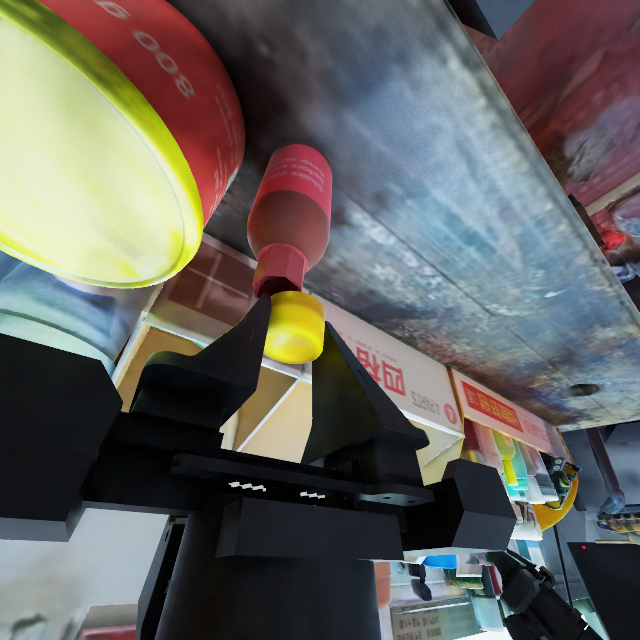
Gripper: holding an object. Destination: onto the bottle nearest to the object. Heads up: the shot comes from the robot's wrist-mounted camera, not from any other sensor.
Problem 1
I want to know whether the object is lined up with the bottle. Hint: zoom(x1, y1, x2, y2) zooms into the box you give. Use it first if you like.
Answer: zoom(220, 230, 370, 380)
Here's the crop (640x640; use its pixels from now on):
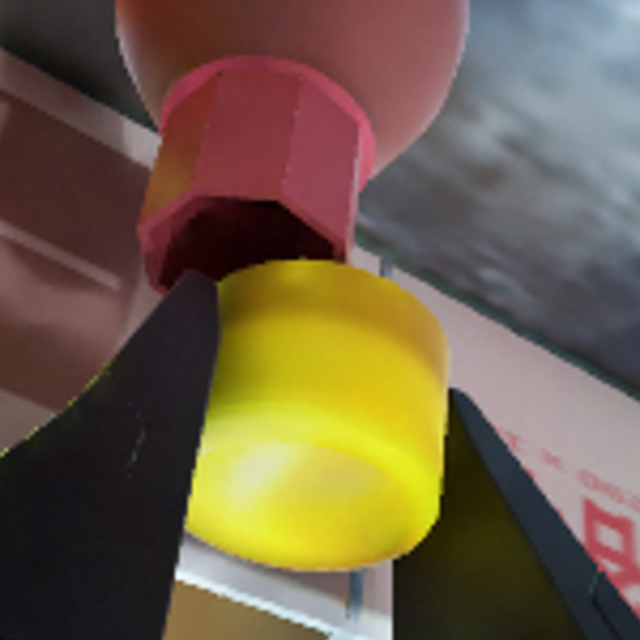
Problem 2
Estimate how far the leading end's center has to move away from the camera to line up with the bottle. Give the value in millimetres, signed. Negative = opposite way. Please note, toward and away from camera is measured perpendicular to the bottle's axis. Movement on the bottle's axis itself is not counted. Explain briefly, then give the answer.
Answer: Leading end at (322, 338), bottle at (244, 264)
Gap along the axis ≈ 6.7 mm
Pushed straight on, it lands at (327, 301)
Its miss has a component of 21.6 px farther from the camera
Scale that way ≈ 4.99 px/mm
Offset = 21.6 / 4.99 = 4.3 mm
=> -4.3
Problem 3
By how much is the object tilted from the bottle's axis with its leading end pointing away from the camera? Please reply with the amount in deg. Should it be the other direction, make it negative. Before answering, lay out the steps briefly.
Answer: If it were straight, the object would be seen about 51° from end-on
It's seen about 51° from end-on
Its back end leans 51 - 51 = 0°
=> 0
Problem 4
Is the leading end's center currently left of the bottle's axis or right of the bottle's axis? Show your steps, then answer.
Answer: Leading end at (322, 338), bottle at (244, 264)
Gap along the axis ≈ 6.7 mm
Pushed straight on, it lands at (327, 301)
Its miss has a component of 88.2 px right
Scale that way ≈ 7.54 px/mm
Offset = 88.2 / 7.54 = 11.7 mm
=> right
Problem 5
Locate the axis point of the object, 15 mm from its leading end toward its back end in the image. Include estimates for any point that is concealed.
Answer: (307, 430)
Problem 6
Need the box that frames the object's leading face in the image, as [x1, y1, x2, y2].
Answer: [198, 251, 446, 412]
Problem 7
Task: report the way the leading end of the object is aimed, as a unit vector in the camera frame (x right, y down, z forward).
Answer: [0.07, -0.79, 0.61]
